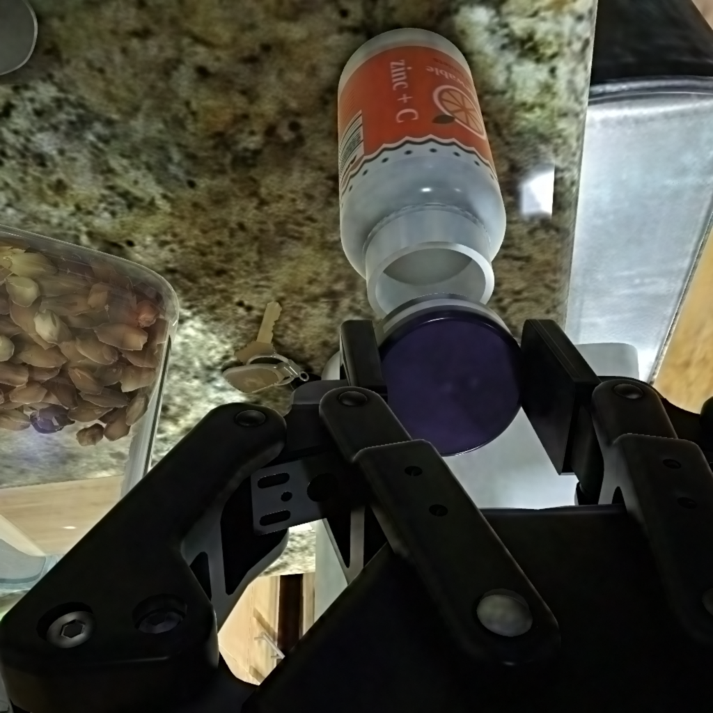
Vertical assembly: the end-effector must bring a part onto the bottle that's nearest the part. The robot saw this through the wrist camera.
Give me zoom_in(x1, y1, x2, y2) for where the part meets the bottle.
zoom_in(320, 150, 610, 440)
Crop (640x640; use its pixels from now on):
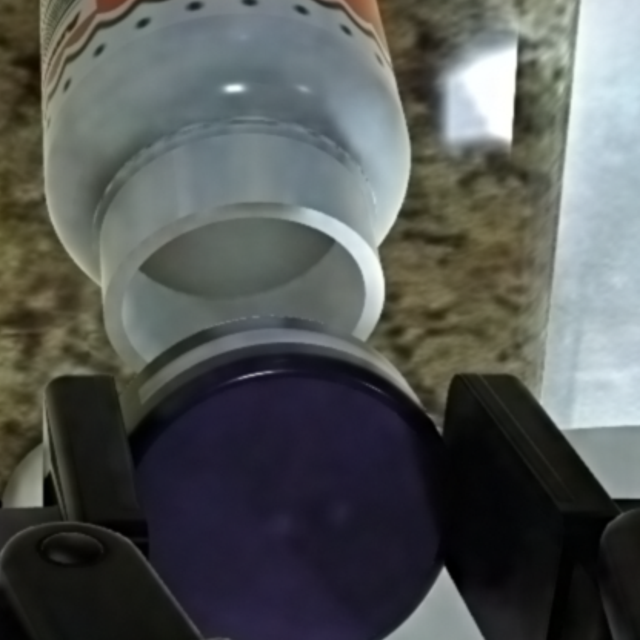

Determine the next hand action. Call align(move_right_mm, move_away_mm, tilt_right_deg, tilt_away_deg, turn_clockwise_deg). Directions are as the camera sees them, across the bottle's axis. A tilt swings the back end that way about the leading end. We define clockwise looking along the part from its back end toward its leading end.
align(0.4, -1.9, -5, 27, 0)

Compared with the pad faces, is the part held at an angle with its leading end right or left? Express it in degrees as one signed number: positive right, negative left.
1
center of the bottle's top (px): (243, 307)
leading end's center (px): (261, 473)
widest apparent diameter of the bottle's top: 283 px
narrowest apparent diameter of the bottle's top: 193 px
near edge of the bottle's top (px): (229, 203)
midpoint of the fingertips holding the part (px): (272, 447)
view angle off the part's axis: 26°
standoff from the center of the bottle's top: 26 mm
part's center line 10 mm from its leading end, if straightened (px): (270, 542)
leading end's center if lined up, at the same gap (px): (263, 463)
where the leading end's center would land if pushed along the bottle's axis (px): (241, 318)
